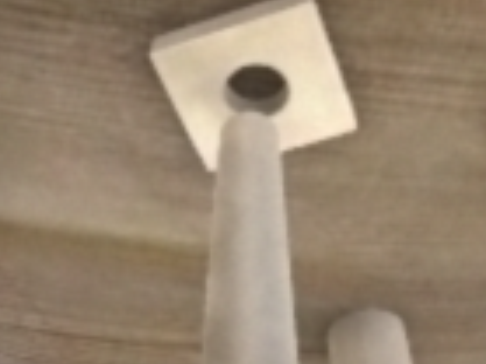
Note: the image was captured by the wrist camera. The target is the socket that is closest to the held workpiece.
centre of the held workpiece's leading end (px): (249, 137)
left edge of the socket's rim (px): (224, 92)
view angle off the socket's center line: 33.4 degrees
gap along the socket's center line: 17.5 mm
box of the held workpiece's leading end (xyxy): [219, 110, 278, 162]
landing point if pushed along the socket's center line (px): (249, 98)
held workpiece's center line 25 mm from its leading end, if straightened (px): (249, 204)
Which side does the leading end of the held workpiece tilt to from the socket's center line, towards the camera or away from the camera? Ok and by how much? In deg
9.8 degrees away
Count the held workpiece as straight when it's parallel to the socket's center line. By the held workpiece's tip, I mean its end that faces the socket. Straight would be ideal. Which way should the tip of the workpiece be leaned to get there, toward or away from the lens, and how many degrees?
Toward the lens, 9.8°
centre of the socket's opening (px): (256, 92)
